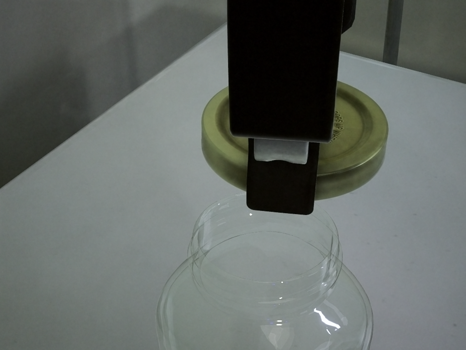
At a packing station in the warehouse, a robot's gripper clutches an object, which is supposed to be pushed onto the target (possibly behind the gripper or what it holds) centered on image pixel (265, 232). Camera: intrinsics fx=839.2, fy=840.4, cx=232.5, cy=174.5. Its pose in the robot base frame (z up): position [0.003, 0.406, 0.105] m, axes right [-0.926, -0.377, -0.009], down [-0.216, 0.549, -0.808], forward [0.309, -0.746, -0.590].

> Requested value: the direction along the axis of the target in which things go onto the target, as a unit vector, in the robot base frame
[0.00, 0.00, -1.00]
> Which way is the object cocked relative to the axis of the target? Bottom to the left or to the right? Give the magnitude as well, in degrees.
1° left
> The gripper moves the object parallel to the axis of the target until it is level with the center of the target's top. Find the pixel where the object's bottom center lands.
(289, 234)
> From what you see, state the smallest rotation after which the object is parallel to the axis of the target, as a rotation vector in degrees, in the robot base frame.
[1, 1, 0]
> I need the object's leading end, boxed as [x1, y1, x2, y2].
[201, 95, 385, 202]
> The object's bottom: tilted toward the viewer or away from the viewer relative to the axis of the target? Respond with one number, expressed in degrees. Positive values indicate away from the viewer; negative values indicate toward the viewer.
1
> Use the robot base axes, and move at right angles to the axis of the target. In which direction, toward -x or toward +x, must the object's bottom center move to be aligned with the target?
+x
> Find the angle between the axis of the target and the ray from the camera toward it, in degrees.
50
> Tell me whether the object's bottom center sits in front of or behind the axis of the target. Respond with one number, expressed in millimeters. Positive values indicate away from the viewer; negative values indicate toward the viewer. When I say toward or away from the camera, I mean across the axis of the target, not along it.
-0.6
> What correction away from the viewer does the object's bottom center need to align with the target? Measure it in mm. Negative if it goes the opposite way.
0.6
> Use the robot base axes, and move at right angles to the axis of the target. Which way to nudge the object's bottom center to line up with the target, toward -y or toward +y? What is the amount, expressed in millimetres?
2.4 mm +y
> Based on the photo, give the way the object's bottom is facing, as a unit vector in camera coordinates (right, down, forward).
[-0.01, 0.80, 0.61]
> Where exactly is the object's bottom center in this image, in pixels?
(292, 144)
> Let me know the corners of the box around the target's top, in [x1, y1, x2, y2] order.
[192, 189, 337, 283]
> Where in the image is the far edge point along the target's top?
(267, 188)
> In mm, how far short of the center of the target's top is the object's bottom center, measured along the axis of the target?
42.1 mm
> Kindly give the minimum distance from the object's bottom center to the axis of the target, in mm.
9.4
